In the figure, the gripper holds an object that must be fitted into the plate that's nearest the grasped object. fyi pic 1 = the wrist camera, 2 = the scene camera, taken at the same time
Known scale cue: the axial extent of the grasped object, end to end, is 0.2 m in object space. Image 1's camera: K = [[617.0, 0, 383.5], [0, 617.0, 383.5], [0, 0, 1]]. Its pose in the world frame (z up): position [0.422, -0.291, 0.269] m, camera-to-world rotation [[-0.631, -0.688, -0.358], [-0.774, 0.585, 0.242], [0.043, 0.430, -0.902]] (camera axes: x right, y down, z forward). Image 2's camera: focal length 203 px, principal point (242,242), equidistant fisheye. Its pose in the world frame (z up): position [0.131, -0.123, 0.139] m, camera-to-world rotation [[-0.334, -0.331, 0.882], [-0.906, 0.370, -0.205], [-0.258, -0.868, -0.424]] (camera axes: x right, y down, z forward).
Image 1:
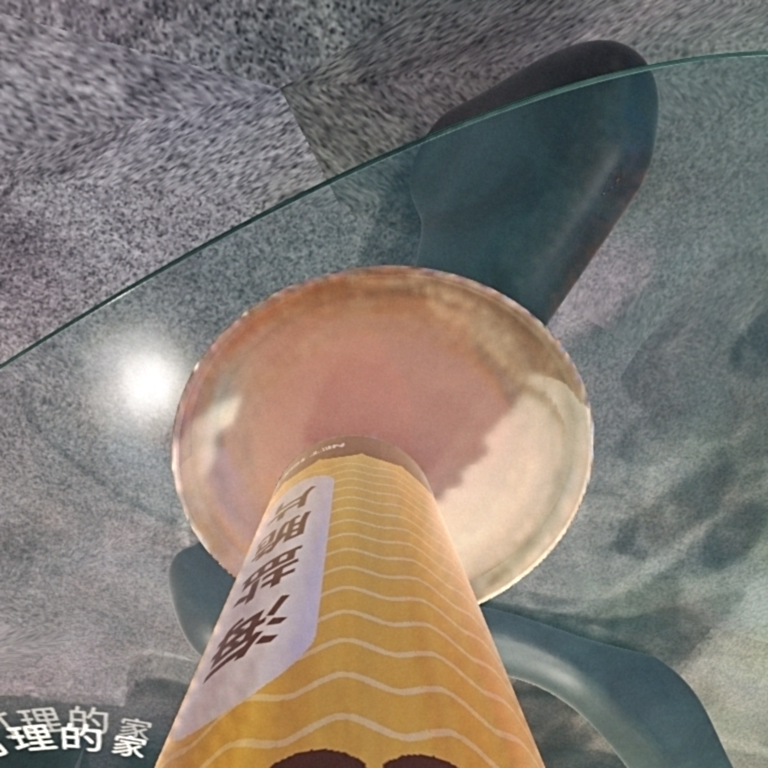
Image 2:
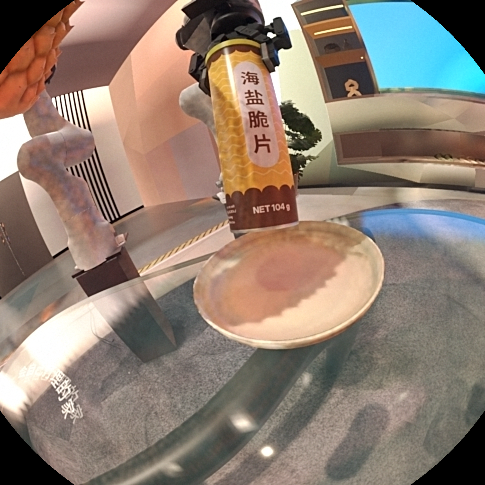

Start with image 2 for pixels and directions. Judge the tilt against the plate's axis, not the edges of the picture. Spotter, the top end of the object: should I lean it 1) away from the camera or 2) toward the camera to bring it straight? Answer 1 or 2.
2
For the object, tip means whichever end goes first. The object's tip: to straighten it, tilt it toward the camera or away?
Away, by 17°.
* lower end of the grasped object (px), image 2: (264,227)
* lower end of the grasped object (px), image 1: (353,515)
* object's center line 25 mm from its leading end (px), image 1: (353,537)
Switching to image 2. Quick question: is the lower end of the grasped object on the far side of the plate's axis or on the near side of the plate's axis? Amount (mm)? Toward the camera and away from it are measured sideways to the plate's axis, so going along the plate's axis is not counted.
far side, 8.2 mm
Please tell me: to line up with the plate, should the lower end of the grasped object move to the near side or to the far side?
near side
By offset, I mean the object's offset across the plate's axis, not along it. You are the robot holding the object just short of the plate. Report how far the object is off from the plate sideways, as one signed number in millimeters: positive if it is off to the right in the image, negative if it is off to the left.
-13.2 mm
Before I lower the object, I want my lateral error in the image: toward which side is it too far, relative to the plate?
The left.
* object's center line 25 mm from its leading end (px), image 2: (261,201)
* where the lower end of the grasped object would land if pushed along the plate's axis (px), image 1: (353,465)
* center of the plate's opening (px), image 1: (385,472)
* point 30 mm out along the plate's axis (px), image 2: (280,233)
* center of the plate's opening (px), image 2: (285,260)
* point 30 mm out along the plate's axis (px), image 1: (388,512)
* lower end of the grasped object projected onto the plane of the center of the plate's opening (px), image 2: (272,258)
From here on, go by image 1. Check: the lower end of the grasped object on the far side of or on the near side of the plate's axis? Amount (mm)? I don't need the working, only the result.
near side, 4.5 mm
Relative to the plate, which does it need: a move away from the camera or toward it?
away
